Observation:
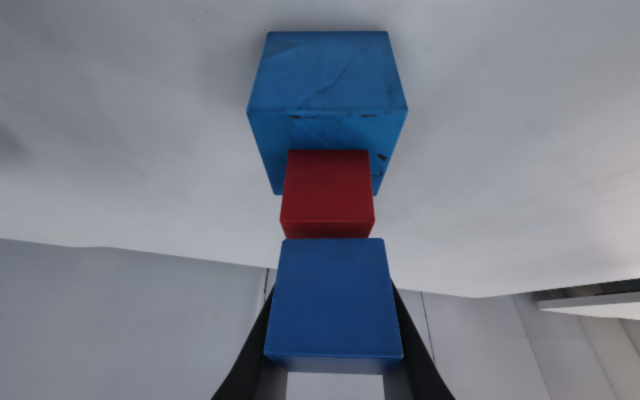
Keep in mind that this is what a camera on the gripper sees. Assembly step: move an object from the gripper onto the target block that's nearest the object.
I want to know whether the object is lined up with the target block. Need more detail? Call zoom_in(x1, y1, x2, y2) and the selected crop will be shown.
zoom_in(220, 140, 440, 360)
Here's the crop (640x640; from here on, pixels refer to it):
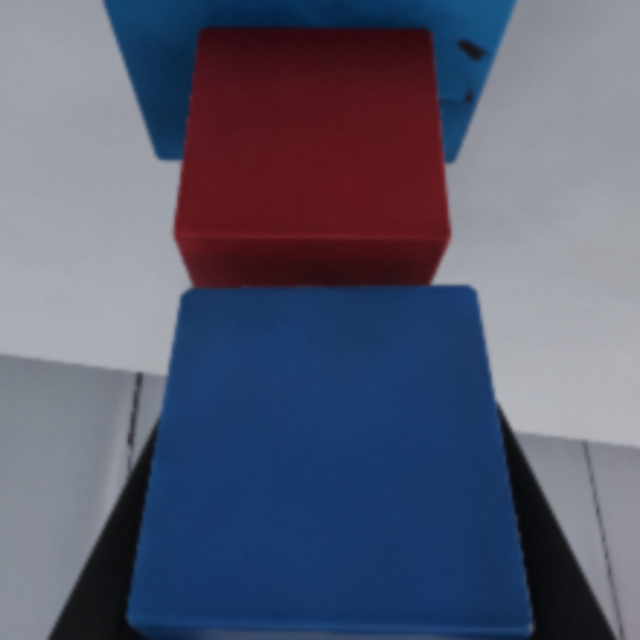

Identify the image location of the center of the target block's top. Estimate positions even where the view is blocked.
[309, 291]

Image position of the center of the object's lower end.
[330, 353]

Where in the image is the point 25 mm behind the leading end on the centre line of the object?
[331, 608]

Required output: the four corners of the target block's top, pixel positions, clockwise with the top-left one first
[169, 236], [455, 240], [412, 332], [205, 328]

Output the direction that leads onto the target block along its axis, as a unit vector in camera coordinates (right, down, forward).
[0.02, -0.86, 0.51]

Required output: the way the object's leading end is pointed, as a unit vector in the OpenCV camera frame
[0.03, -0.74, 0.67]

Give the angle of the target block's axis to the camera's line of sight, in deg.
69.3°

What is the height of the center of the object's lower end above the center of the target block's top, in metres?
0.0073 m

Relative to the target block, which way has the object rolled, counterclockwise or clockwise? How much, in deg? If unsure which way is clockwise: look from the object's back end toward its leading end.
Counterclockwise, 3.9°

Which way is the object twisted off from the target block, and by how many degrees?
Counterclockwise, 3.9°

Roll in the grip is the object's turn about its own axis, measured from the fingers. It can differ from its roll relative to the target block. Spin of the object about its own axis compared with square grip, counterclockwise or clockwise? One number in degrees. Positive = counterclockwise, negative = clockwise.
+0.9

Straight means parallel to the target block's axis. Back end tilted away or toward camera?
toward

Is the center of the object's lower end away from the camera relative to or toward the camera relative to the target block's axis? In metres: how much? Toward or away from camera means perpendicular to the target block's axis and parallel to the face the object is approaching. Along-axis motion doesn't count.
Away, 0.0002 m
